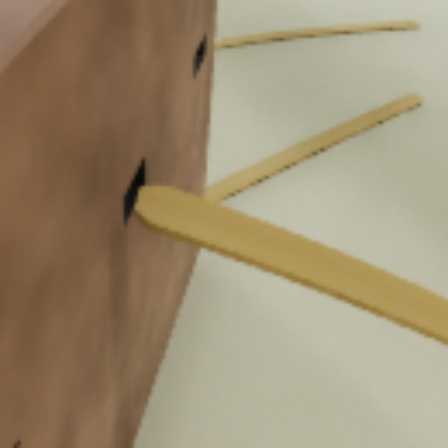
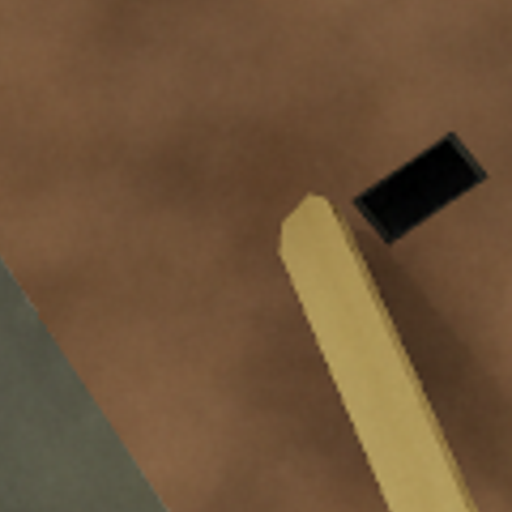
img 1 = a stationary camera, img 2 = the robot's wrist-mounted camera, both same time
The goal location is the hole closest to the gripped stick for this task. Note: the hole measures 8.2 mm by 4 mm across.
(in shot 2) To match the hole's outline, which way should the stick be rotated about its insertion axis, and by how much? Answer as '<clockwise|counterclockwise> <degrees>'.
clockwise 11
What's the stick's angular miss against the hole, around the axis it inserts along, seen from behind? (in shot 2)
11 degrees counterclockwise
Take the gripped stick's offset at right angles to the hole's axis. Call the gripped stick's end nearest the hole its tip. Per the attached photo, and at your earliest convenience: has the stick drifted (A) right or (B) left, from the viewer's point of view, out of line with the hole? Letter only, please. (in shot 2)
B
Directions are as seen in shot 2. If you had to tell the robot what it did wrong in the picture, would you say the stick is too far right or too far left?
I'd say it's too far left.
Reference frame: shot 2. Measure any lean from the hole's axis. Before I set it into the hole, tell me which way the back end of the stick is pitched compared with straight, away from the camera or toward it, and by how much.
Away from the camera by 10°
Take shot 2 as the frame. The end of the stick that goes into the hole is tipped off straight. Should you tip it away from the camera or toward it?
away
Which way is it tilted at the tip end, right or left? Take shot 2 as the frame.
left
